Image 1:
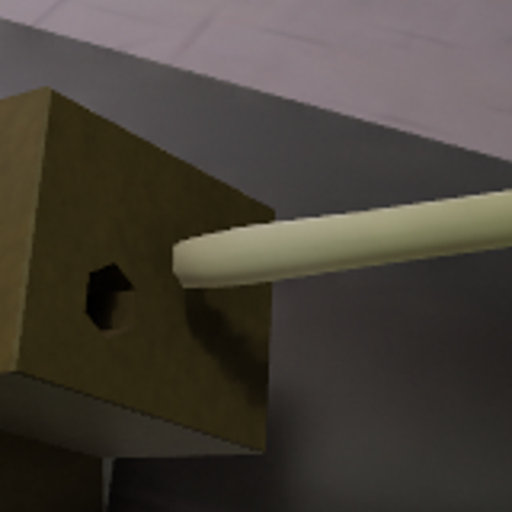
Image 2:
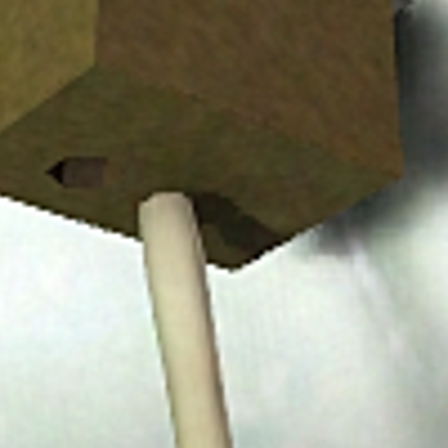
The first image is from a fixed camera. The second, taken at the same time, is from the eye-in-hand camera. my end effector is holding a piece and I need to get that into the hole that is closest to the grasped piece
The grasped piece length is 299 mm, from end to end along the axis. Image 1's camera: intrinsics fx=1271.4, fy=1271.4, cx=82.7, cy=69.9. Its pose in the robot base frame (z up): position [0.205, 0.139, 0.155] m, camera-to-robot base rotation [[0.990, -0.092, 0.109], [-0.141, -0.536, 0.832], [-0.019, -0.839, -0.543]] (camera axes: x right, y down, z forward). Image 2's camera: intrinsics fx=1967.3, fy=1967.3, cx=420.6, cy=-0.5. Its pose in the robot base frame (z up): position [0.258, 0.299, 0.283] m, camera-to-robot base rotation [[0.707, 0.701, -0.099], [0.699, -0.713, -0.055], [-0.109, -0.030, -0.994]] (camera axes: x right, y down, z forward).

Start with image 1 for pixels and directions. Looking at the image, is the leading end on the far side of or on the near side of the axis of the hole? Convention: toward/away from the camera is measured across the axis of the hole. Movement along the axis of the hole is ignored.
Far side

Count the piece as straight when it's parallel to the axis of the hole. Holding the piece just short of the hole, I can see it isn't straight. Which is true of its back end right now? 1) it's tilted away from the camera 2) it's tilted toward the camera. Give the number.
1

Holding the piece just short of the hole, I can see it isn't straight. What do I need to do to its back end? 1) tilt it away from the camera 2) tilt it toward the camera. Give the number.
2
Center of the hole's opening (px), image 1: x=111, y=300
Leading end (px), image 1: x=175, y=265
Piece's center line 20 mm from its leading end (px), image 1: x=336, y=242
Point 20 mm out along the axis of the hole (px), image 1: x=258, y=280
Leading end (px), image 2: x=163, y=193
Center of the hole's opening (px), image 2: x=85, y=173
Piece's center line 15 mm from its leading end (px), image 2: x=182, y=311
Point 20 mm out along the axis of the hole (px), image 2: x=79, y=329
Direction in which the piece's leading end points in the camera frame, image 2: [-0.21, -0.85, 0.48]
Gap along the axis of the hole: 3.0 mm
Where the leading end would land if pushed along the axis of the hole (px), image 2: x=163, y=171
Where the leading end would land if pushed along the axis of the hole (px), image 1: x=155, y=268
